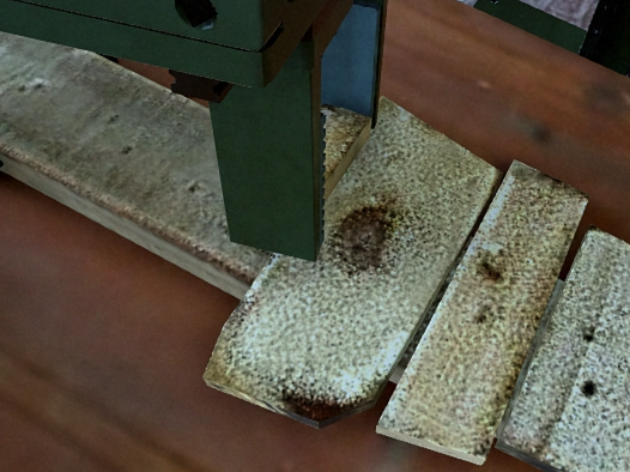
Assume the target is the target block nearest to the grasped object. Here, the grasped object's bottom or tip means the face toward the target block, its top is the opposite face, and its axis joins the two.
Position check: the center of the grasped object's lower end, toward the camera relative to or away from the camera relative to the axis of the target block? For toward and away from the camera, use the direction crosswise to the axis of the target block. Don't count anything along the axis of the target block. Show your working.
Bottom at (311, 176), target block at (365, 248)
Gap along the axis ≈ 10.4 mm
Pushed straight on, it lands at (313, 194)
Its miss has a component of 57.8 px away from the camera
Scale that way ≈ 2.91 px/mm
Offset = 57.8 / 2.91 = 19.9 mm
Answer: Away

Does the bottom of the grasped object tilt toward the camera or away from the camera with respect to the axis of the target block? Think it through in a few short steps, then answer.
Bottom at (311, 176)
10 mm back along its center line: (312, 152)
If it were straight, that would be at (310, 158)
The difference has a component of 7.1 px away from the camera
At about 2.9 px/mm, that's 7.1 / 2.9 = 2.4 mm
Its top leans asin(2.4 / 10) = 14° that way, so its bottom points toward the camera
Answer: Toward

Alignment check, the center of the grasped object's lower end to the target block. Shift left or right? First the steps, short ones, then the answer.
Bottom at (311, 176), target block at (365, 248)
Gap along the axis ≈ 10.4 mm
Pushed straight on, it lands at (313, 194)
Its miss has a component of 49.3 px left
Scale that way ≈ 3.31 px/mm
Offset = 49.3 / 3.31 = 14.9 mm
Answer: Right

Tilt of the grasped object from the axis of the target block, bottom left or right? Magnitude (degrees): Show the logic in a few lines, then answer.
Bottom at (311, 176)
10 mm back along its center line: (312, 152)
If it were straight, that would be at (310, 158)
The difference has a component of 2.7 px right
At about 3.51 px/mm, that's 2.7 / 3.51 = 0.8 mm
Its top leans asin(0.8 / 10) = 5° that way, so its bottom points left
Answer: Left, 5 degrees

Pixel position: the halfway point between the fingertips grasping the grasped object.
(310, 173)

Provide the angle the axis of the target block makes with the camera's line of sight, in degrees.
25 degrees

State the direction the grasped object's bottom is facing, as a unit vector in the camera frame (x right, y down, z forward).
[-0.14, 0.75, 0.64]

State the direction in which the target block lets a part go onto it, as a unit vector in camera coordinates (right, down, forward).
[-0.10, 0.57, 0.82]

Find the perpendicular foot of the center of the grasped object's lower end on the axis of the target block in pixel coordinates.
(365, 233)
